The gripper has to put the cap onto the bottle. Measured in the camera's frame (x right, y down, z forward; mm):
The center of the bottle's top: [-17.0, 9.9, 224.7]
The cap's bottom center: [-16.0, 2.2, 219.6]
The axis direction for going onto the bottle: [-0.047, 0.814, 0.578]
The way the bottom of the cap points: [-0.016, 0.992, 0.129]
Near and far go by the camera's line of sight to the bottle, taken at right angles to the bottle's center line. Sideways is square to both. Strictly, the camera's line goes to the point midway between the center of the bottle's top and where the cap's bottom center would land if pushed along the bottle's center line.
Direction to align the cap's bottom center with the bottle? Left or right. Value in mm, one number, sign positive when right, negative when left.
-0.5

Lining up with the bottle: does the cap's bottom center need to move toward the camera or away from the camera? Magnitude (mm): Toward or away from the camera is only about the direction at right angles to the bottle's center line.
0.2 mm toward

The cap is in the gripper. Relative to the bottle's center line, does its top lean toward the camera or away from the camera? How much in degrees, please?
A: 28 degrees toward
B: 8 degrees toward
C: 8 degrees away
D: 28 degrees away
D
